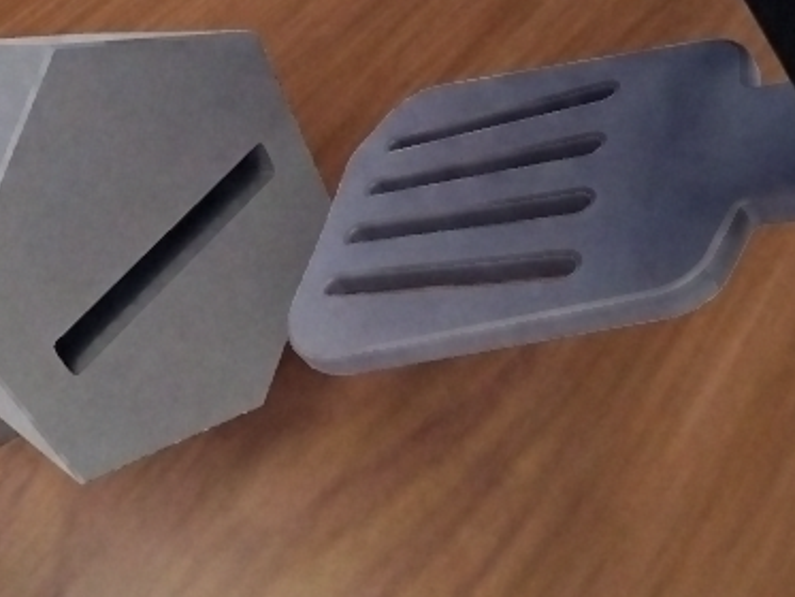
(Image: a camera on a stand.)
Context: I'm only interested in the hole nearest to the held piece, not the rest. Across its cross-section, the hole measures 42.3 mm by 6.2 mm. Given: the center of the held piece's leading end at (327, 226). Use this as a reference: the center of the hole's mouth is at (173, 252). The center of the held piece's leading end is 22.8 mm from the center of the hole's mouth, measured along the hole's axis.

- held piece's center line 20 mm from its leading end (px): (492, 199)
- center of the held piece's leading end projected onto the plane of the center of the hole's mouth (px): (199, 196)
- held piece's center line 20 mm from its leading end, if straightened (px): (489, 264)
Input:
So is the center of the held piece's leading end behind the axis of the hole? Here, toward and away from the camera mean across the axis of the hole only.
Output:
yes
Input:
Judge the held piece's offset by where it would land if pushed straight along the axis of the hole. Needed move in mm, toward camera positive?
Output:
1.7 mm
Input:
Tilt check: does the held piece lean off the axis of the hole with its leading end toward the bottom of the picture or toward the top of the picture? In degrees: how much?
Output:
down, 18°
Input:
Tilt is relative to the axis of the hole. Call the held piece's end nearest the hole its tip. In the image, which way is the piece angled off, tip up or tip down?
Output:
Tip down
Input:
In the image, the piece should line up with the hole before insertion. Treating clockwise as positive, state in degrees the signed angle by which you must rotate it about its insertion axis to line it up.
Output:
+8°
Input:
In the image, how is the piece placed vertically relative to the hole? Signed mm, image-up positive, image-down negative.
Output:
+8.3 mm
